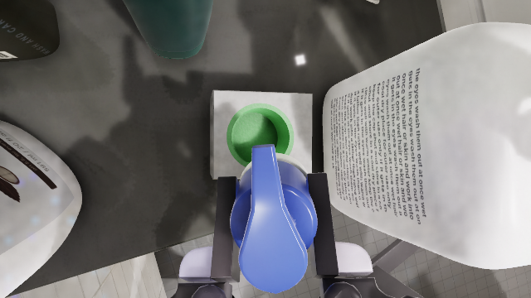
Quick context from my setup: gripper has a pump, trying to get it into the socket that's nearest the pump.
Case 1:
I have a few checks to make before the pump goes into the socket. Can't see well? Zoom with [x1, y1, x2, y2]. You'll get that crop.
[190, 60, 410, 280]
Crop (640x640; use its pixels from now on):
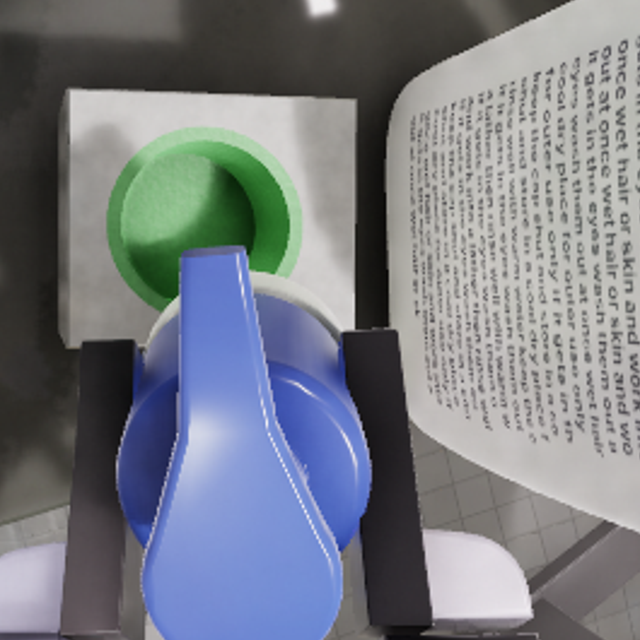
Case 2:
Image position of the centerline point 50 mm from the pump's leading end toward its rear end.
[247, 528]
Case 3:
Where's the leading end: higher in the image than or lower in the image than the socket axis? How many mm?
Lower, 23.6 mm
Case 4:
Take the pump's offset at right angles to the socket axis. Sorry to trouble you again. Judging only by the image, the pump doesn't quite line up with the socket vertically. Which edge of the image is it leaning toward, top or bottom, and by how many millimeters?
Bottom, 23.6 mm
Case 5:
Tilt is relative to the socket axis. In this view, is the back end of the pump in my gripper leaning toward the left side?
Yes
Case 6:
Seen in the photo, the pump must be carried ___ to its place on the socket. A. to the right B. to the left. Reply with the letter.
A
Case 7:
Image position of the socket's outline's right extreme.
[289, 225]
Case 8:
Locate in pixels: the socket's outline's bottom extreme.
[207, 310]
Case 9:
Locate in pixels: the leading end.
[248, 367]
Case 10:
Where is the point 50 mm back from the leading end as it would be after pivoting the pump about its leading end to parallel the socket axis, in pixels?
[359, 428]
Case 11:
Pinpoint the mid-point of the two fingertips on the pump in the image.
[241, 353]
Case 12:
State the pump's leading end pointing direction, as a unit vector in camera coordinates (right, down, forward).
[0.03, -0.24, 0.97]
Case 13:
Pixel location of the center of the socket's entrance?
[207, 225]
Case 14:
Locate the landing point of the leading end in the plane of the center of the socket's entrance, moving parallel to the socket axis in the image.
[201, 341]
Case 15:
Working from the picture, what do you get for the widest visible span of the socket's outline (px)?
170 px
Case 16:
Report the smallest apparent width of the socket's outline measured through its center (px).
166 px
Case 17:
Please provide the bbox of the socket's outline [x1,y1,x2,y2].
[121, 140, 289, 309]
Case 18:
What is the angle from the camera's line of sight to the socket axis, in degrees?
11.3°
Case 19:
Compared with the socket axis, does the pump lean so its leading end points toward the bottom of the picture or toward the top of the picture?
Up
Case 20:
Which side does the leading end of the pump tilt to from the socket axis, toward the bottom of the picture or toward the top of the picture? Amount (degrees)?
Up, 12.7°
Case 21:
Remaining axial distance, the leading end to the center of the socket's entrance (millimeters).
Unclear from nearly end-on: roughly 36 to 56 mm. A look from the side would help.
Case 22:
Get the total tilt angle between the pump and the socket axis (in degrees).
18.8°
